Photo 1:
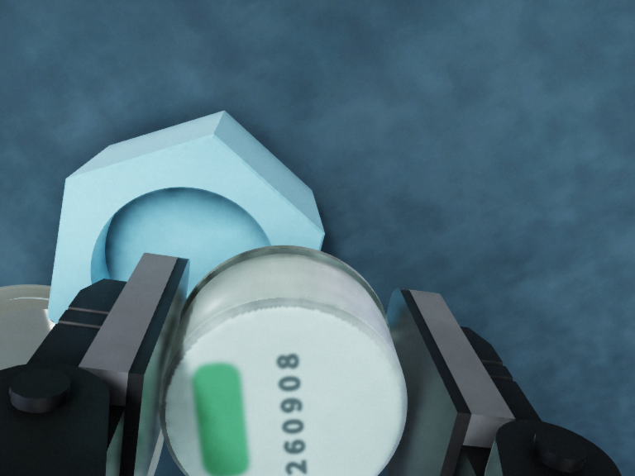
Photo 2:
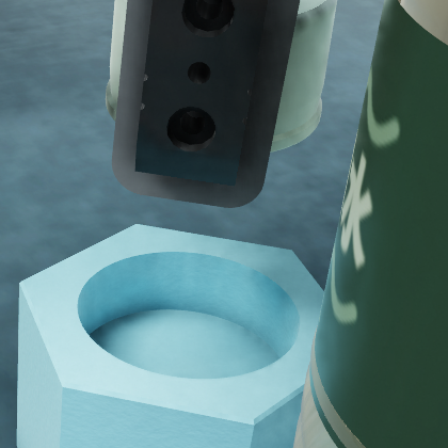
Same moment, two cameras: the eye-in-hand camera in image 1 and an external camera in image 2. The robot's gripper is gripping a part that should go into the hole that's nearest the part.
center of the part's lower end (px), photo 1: (283, 346)
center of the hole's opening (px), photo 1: (185, 276)
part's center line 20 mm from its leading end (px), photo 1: (284, 415)
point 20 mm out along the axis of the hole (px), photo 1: (171, 320)
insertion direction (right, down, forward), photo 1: [-0.08, -0.30, 0.95]
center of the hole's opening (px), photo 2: (188, 310)
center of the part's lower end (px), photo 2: (212, 106)
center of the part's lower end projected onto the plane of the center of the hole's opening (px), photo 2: (193, 251)
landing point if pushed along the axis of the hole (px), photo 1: (279, 283)
